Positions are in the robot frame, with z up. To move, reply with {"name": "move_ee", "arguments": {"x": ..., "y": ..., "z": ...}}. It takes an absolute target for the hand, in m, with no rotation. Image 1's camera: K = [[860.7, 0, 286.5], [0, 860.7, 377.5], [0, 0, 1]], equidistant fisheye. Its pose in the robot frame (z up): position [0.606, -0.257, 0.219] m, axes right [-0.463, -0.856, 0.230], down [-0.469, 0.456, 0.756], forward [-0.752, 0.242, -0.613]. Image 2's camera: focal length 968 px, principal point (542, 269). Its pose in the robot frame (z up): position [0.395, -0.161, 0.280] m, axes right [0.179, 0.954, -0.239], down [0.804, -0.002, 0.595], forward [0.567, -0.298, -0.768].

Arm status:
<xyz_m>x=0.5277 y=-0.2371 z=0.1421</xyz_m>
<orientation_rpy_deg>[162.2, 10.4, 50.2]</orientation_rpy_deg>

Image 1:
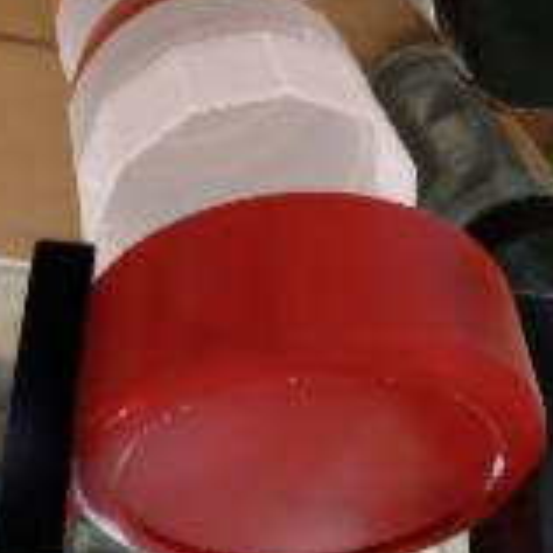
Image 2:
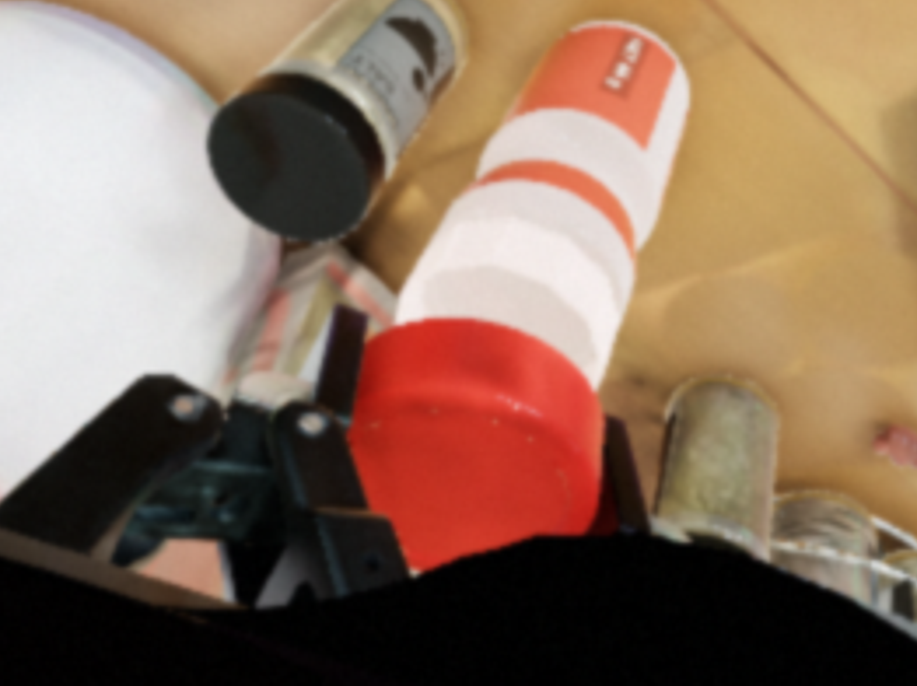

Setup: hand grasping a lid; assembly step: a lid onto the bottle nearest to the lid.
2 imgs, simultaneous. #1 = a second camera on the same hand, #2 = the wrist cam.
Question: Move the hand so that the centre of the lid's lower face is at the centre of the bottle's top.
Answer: {"name": "move_ee", "arguments": {"x": 0.5280, "y": -0.2372, "z": 0.1198}}

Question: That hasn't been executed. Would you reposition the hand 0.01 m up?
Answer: {"name": "move_ee", "arguments": {"x": 0.5277, "y": -0.2371, "z": 0.1521}}

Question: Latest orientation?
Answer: [162.2, 10.4, 50.2]
